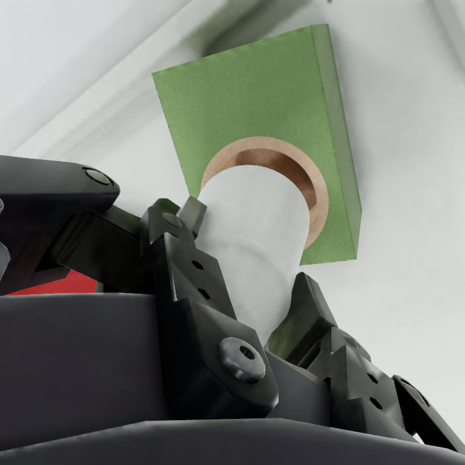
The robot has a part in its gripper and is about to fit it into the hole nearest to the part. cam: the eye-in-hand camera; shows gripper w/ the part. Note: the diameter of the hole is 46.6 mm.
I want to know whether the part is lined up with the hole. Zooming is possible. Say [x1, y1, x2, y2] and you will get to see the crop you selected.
[170, 100, 430, 360]
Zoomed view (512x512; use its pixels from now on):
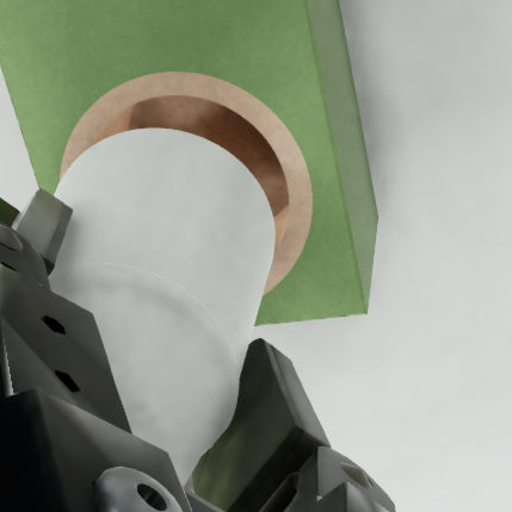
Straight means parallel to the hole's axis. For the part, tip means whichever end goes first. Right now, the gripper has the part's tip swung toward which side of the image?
Left
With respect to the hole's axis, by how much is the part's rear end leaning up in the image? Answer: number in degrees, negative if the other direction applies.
-5
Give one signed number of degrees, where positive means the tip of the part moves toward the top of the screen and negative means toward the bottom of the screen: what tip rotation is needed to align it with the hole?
-5
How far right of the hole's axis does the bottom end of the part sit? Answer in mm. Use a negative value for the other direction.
0.1
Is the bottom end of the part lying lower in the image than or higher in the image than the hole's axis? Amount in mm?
0.5 mm lower
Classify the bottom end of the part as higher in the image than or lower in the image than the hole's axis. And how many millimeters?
0.5 mm lower
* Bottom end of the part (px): (161, 232)
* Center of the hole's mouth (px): (181, 200)
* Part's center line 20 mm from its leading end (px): (143, 283)
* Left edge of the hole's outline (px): (80, 189)
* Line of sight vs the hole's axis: 25°
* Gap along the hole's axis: 17.5 mm
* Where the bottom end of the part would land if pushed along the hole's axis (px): (181, 202)
